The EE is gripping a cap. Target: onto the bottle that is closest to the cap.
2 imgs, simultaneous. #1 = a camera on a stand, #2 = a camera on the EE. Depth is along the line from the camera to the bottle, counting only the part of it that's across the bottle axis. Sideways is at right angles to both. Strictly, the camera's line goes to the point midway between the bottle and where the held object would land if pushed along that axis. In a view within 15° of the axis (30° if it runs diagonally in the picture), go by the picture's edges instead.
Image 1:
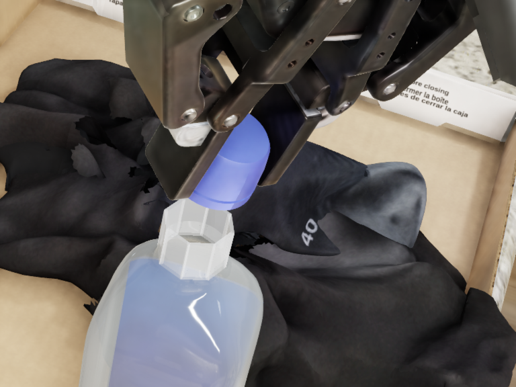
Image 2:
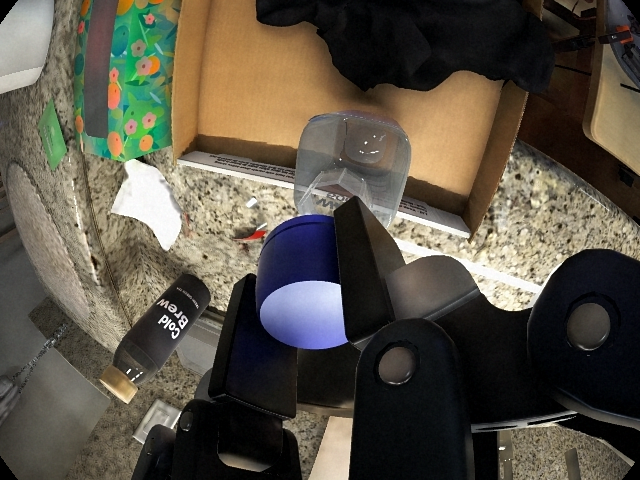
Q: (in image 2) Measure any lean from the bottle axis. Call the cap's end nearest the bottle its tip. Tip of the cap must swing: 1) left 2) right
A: 2

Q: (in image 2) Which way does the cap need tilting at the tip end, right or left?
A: Right

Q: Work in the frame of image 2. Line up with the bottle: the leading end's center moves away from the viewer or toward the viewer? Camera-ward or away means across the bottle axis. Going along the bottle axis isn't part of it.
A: Toward

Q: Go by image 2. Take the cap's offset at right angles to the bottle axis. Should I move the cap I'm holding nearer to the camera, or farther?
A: I should move it nearer.
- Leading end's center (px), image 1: (209, 174)
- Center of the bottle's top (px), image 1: (199, 221)
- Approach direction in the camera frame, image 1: [-0.19, 0.74, 0.65]
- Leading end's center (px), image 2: (314, 261)
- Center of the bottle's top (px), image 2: (331, 213)
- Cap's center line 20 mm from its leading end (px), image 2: (314, 315)
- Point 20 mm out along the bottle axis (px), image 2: (319, 241)
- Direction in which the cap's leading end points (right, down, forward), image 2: [-0.01, -0.57, 0.82]
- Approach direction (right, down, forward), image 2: [0.22, -0.49, 0.84]
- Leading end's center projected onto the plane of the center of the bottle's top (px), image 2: (331, 222)
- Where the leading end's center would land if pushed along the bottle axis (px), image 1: (197, 228)

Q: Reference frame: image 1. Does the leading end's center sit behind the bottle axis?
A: No

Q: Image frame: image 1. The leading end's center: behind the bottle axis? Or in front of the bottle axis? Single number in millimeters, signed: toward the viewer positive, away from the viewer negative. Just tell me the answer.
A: 3.7
